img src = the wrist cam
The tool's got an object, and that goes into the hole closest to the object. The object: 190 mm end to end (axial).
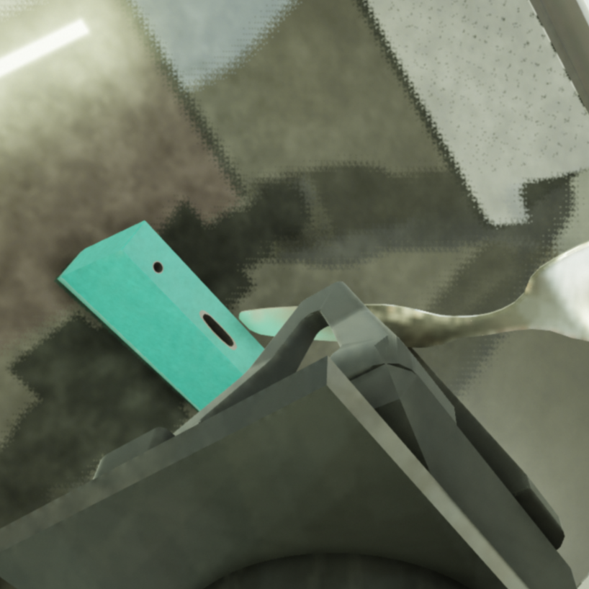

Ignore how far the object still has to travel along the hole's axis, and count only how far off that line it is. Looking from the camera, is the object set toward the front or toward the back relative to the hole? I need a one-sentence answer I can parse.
It is set toward the back.

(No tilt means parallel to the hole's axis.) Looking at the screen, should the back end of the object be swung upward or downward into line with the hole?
upward

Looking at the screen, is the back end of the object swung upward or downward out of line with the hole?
downward

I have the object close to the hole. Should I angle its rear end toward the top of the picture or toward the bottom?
Top

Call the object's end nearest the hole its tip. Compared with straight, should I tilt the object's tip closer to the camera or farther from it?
Closer to the camera.

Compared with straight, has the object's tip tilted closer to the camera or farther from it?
Farther from the camera.

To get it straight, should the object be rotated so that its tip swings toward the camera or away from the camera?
Toward the camera
